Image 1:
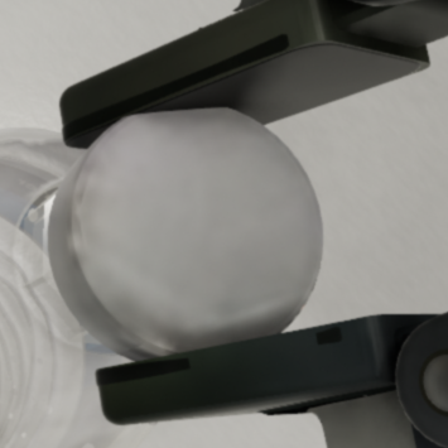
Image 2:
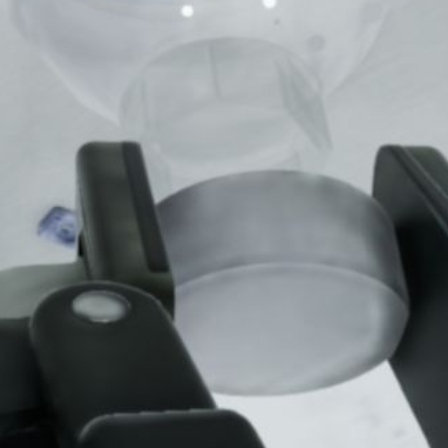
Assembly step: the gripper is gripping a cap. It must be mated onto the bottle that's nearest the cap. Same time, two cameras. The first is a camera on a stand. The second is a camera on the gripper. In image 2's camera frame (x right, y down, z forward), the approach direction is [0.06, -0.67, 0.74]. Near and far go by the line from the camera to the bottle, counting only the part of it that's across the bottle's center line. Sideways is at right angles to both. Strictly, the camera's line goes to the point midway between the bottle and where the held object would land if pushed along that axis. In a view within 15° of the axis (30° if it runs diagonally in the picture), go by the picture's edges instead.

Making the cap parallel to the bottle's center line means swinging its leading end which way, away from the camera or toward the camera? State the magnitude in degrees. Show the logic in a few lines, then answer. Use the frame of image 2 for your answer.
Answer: Leading end at [257, 242]
10 mm back along its center line: [268, 320]
If it were straight, that would be at [269, 314]
The difference has a component of 6.6 px away from the camera
At about 5.6 px/mm, that's 6.6 / 5.6 = 1.2 mm
Its back end leans asin(1.2 / 10) = 7° that way, so its leading end points toward the camera
So: away, 7 deg

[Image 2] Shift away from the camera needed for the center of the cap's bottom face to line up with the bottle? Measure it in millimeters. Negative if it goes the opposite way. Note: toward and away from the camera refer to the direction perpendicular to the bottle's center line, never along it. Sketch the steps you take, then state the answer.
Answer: Image 2: leading end at [257, 242], bottle at [228, 164]
Image 1: leading end at [166, 245], bottle at [126, 248]
Let g be the gap along the axis, d the offset away from image 2's camera, and s the offset to the right in image 2
s ≈ 2.0 mm
In image 2 it looks 9.0 mm out along the axis: 0.74 g + 0.67 d - 0.01 s = 9.0
In image 1 it looks 4.3 mm out along the axis: 0.44 g - 0.88 d - 0.15 s = 4.3
Solving: g = 11.6 mm, d = 0.6 mm
So: -0.6

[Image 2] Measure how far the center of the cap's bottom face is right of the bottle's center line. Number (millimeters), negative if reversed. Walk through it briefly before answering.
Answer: Leading end at [257, 242], bottle at [228, 164]
Gap along the axis ≈ 11.6 mm
Pushed straight on, it lands at [245, 165]
Its miss has a component of 17.4 px right
Scale that way ≈ 8.59 px/mm
Offset = 17.4 / 8.59 = 2.0 mm
So: 2.0
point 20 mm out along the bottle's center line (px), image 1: [195, 212]
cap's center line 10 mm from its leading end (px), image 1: [194, 228]
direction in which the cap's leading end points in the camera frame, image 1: [-0.13, 0.22, 0.97]
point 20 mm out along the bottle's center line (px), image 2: [247, 300]
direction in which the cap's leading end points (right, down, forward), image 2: [0.04, -0.75, 0.65]
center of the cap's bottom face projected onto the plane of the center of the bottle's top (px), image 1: [127, 264]
